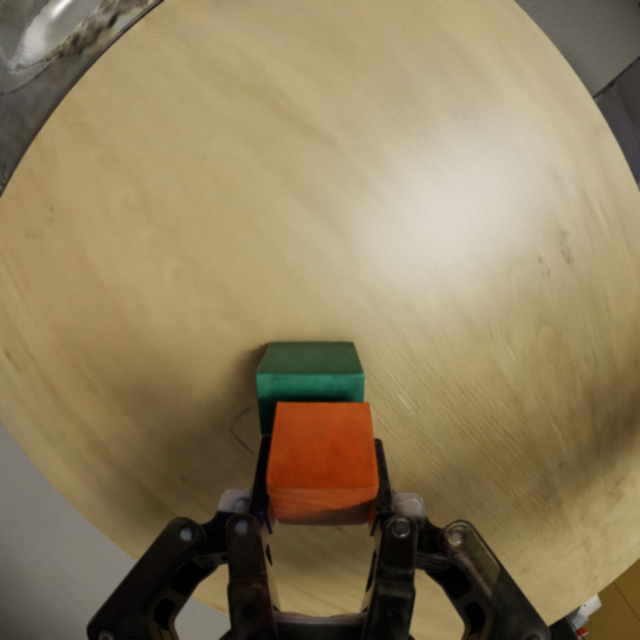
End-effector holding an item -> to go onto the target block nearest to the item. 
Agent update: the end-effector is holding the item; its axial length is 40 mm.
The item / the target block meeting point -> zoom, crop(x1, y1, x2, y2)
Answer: crop(160, 340, 430, 610)
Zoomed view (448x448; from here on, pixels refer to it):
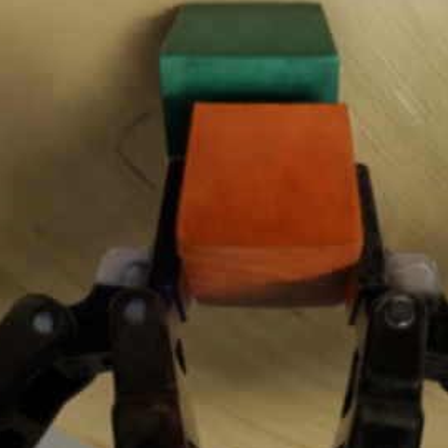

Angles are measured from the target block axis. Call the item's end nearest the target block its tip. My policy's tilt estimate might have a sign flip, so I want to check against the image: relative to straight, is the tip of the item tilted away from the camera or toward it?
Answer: The tip is tilted toward the camera.

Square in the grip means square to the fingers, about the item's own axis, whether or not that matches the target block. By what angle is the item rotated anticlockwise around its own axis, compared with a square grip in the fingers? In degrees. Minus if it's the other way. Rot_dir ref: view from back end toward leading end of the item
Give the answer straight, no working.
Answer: 1

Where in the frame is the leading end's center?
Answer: (270, 149)

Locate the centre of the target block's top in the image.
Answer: (250, 135)

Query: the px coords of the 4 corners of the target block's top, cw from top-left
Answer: (156, 55), (341, 55), (333, 201), (171, 200)

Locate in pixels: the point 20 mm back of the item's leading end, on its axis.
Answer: (270, 211)

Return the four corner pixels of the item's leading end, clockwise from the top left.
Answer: (193, 101), (347, 101), (335, 186), (207, 186)

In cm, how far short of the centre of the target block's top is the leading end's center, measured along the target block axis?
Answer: 0.76 cm

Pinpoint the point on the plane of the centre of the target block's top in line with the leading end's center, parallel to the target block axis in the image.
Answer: (270, 135)
